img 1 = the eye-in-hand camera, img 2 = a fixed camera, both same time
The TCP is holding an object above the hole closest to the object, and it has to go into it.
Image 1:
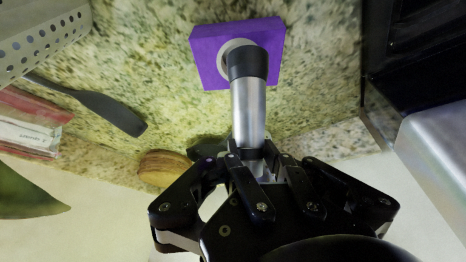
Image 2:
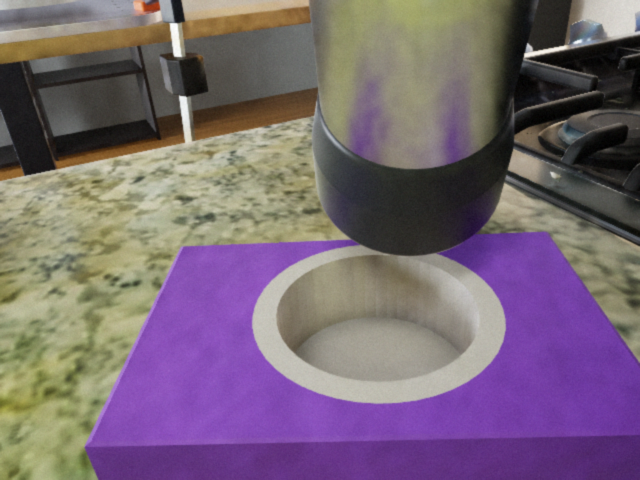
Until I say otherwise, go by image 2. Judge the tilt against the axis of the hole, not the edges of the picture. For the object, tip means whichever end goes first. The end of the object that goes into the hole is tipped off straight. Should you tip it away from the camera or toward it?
toward
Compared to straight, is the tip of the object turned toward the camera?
No
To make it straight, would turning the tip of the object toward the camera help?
Yes
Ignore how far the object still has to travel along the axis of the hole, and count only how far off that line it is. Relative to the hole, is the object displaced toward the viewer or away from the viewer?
Away from the viewer
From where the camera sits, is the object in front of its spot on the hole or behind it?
behind
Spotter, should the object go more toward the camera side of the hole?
Yes
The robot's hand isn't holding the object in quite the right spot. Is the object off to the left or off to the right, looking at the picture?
It's off to the right.
